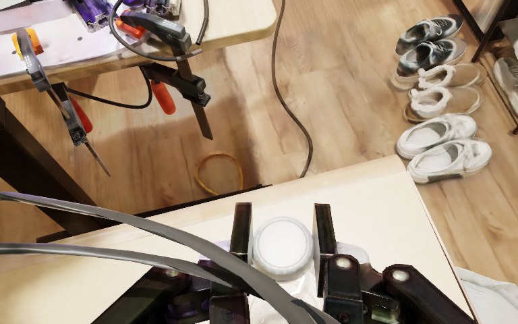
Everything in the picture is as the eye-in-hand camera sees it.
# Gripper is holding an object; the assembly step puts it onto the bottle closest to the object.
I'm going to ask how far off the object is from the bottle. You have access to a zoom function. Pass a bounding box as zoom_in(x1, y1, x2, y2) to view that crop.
zoom_in(220, 174, 370, 324)
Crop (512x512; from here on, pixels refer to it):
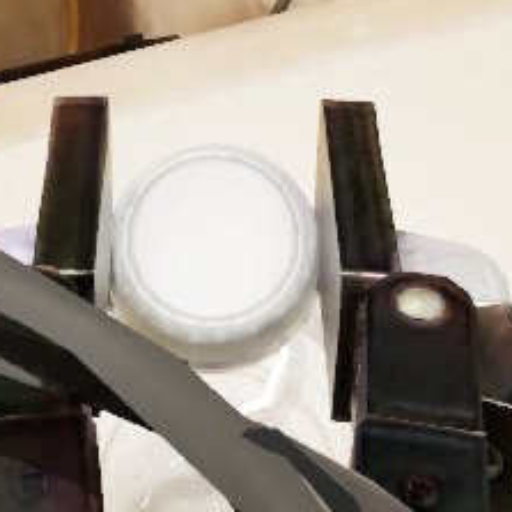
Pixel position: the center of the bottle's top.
(215, 349)
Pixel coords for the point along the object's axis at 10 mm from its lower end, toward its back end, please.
(212, 240)
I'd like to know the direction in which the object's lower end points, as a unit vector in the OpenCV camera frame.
[0.03, 0.45, 0.89]
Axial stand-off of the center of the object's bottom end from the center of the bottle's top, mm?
Unclear from nearly end-on: probably 59 to 87 mm. A side view would help.
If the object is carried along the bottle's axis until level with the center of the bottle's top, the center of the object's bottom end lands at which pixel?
(212, 372)
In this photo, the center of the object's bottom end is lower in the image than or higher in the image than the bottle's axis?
lower
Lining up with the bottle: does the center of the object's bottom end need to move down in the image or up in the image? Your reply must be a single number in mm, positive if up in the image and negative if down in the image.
4
